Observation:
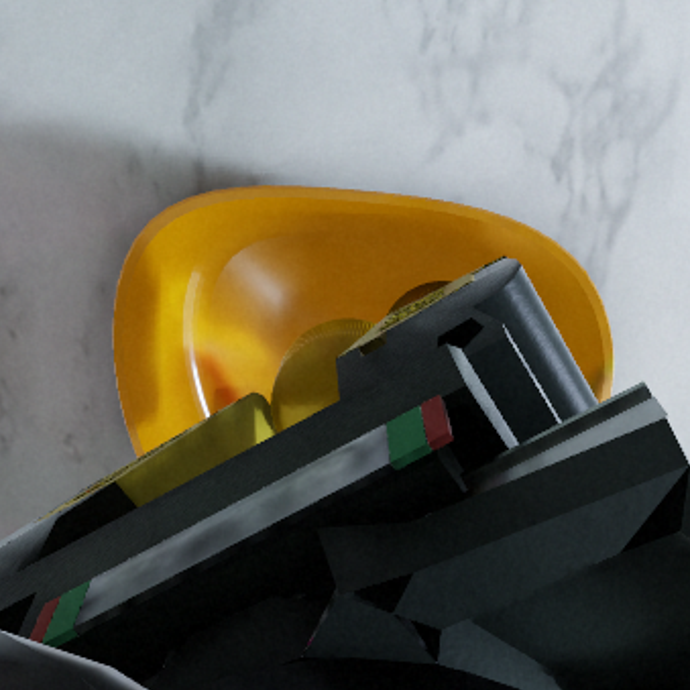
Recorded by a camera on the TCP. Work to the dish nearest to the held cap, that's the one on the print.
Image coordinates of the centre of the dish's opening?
(354, 407)
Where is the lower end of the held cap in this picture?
(349, 387)
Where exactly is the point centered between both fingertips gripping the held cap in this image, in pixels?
(336, 366)
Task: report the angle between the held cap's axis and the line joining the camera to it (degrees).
21
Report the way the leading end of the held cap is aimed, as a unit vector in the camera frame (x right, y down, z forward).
[0.04, -0.23, 0.97]
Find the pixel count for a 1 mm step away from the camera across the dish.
4.3
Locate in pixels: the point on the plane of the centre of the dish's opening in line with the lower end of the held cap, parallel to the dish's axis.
(348, 377)
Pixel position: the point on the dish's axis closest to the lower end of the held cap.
(355, 417)
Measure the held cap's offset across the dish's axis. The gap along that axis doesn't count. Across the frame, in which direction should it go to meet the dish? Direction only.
right
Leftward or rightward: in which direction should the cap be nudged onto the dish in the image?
Rightward
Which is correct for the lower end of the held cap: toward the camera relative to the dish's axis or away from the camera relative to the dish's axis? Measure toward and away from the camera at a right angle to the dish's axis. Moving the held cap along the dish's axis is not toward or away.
toward
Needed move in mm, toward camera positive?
-6.9 mm
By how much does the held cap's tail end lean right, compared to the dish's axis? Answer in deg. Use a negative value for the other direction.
-5
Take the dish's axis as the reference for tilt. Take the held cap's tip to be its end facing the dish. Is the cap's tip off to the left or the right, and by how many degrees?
The right, 5°
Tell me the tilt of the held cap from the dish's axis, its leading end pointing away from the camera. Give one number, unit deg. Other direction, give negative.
1
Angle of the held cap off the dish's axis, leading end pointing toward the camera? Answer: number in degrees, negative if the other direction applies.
-1
